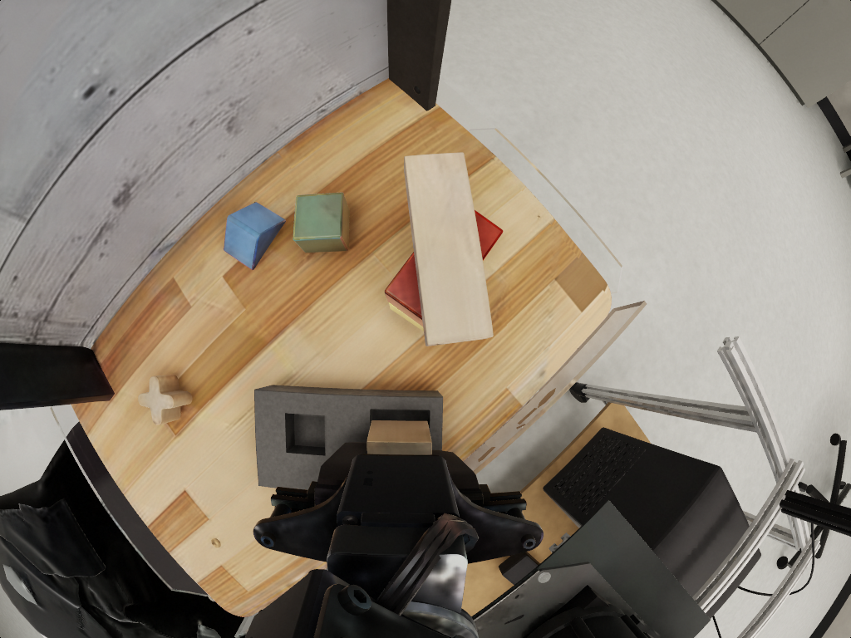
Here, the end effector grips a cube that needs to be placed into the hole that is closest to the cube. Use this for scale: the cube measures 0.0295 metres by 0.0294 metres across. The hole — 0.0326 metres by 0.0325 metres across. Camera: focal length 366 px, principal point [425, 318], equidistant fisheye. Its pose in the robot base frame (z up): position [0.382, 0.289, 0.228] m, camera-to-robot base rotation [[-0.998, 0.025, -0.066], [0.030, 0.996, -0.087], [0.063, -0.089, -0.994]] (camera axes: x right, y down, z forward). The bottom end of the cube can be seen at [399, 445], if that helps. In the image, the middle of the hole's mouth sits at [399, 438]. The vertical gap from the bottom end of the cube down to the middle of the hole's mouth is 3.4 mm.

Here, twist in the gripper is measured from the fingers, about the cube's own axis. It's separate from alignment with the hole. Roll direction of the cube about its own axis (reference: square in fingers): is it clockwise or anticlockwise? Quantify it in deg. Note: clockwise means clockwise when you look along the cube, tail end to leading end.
1° anticlockwise
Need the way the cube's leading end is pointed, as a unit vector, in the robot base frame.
[0.00, -0.15, -0.99]
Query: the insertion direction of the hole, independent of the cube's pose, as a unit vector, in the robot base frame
[0.00, 0.00, -1.00]
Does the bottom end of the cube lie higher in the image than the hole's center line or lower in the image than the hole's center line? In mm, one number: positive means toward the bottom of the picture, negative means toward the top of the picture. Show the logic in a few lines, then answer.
Leading end at [399, 445], hole at [399, 438]
Gap along the axis ≈ 3.4 mm
Pushed straight in, it lands at [399, 444]
Its miss has a component of 5.5 px toward the bottom of the picture
Scale that way ≈ 1.76 px/mm
Offset = 5.5 / 1.76 = 3.1 mm
=> 3.1
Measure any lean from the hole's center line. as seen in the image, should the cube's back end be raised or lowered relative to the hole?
it should be raised.
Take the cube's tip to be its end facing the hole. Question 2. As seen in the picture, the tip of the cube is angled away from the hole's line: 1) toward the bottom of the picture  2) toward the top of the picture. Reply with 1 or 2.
2
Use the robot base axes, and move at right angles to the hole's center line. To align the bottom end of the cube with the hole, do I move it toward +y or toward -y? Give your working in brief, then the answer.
Move to the right ≈ 0.2 mm, along [-1.00, 0.03, 0.00]
Move toward the bottom of the picture ≈ -3.1 mm, along [0.03, 1.00, 0.00]
y: 0.2 × 0.03 + -3.1 × 1.0 = -3.1 mm
=> -y
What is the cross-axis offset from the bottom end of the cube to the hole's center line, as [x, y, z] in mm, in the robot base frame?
[-0.3, -3.1, 0.0]
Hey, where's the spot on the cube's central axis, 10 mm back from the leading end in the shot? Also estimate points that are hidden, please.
[399, 453]
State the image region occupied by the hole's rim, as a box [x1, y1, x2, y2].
[369, 408, 430, 467]
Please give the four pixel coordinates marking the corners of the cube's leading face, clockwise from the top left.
[371, 419], [427, 420], [426, 470], [372, 469]
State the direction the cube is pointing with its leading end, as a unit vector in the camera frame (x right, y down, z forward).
[-0.07, -0.06, 1.00]
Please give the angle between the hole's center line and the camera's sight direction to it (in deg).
14
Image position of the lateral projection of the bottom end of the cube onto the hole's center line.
[399, 440]
